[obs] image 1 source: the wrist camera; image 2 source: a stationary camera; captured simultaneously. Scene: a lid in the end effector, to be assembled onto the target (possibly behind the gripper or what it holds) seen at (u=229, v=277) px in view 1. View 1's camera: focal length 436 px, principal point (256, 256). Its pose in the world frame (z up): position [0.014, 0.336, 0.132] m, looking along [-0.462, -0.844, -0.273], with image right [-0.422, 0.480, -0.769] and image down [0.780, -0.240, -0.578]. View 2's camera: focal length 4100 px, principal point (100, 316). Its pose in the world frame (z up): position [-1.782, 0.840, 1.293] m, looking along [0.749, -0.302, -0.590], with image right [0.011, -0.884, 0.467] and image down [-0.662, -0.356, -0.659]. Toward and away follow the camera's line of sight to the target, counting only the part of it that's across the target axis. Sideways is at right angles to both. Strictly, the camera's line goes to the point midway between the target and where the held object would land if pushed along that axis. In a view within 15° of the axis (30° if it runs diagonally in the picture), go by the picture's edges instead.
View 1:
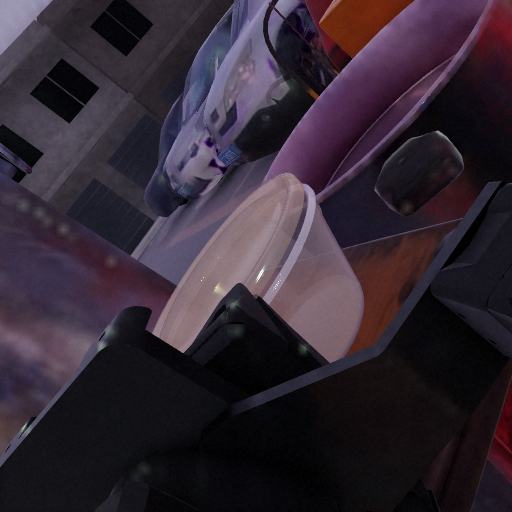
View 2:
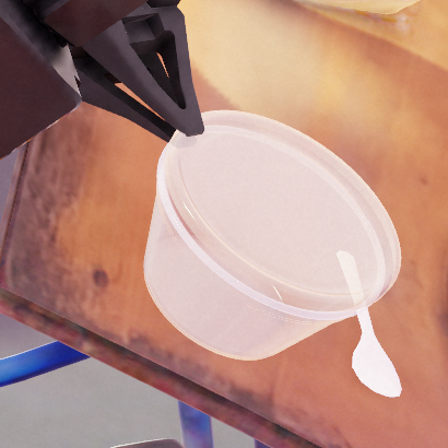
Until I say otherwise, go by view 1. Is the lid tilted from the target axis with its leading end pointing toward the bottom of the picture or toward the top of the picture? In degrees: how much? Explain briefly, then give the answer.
Leading end at (222, 276)
10 mm back along its center line: (209, 267)
If it were straight, that would be at (209, 267)
The difference has a component of 0.1 px toward the bottom of the picture
At about 1.72 px/mm, that's 0.1 / 1.72 = 0.1 mm
Its back end leans asin(0.1 / 10) = 1° that way, so its leading end points toward the top of the picture
=> up, 1°
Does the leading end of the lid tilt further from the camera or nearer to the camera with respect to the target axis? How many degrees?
further, 1°
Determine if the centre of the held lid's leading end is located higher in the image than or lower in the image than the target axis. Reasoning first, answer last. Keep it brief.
Leading end at (222, 276), target at (229, 277)
Gap along the axis ≈ 3.3 mm
Pushed straight on, it lands at (226, 279)
Its miss has a component of 3.7 px toward the bottom of the picture
Scale that way ≈ 1.7 px/mm
Offset = 3.7 / 1.7 = 2.2 mm
=> lower
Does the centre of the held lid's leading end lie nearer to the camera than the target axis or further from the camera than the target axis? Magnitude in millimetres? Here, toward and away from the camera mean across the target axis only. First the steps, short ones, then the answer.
View 1: leading end at (222, 276), target at (229, 277)
View 2: leading end at (279, 213), target at (273, 218)
Let g be the gap along the axis, d the offset away from view 1's camera, and s the offset downward in view 1
s ≈ 2.2 mm
In view 1 it looks 3.4 mm out along the axis: 0.97 g + 0.25 d = 3.4
In view 2 it looks 1.1 mm across the axis (right is positive): 1.0 d + 0.01 s = 1.1
Solving: g = 3.2 mm, d = 1.1 mm
=> further, 1.1 mm
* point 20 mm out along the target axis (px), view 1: (202, 257)
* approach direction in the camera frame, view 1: [0.77, 0.58, 0.27]
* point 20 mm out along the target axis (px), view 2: (292, 193)
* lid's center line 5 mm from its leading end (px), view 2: (284, 207)
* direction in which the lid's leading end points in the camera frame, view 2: [-0.46, 0.67, 0.58]
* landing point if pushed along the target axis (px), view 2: (276, 218)
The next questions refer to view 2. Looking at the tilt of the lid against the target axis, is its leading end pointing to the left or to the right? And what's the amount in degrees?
right, 1°
